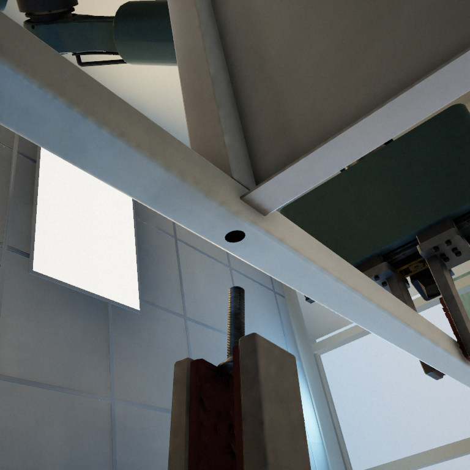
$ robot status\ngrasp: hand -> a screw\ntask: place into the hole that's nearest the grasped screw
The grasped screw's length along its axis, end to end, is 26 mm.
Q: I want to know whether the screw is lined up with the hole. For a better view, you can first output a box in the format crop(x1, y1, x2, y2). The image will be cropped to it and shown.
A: crop(140, 190, 340, 390)
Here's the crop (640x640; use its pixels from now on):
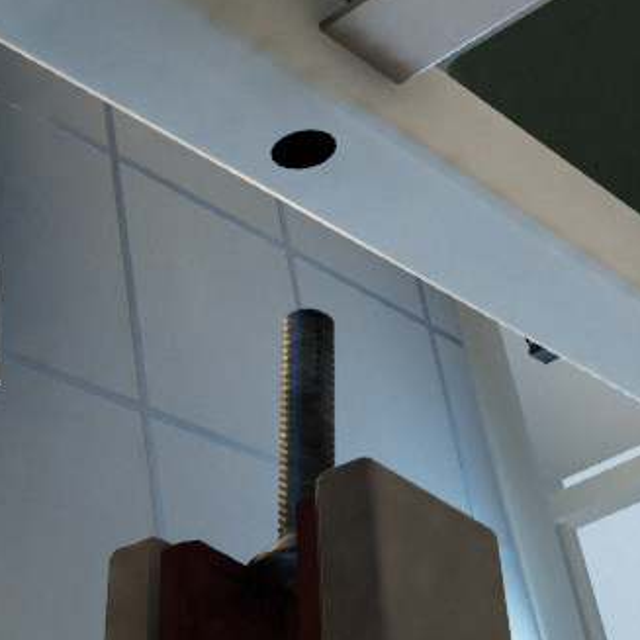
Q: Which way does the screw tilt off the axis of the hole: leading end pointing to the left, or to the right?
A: Right
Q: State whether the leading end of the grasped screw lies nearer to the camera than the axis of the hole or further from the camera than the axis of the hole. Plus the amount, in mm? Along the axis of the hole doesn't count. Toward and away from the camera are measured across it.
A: 2 mm further
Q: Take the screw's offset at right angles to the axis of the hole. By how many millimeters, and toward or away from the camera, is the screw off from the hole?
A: 2 mm away from the camera.
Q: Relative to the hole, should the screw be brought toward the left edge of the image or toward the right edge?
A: It should be brought toward the right edge.
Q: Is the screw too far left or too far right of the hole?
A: left
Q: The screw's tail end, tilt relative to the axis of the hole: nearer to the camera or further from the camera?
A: Nearer
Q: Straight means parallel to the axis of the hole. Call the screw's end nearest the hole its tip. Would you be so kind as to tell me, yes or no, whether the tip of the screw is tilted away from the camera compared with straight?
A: Yes
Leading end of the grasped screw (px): (308, 319)
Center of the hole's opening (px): (303, 149)
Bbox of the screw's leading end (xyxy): [282, 304, 334, 333]
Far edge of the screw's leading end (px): (310, 333)
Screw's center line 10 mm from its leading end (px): (307, 414)
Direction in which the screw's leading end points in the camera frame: [0.01, -0.76, 0.65]
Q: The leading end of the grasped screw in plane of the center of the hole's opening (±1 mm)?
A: No
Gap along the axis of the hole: 17 mm
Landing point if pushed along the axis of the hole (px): (279, 164)
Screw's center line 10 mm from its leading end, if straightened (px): (326, 417)
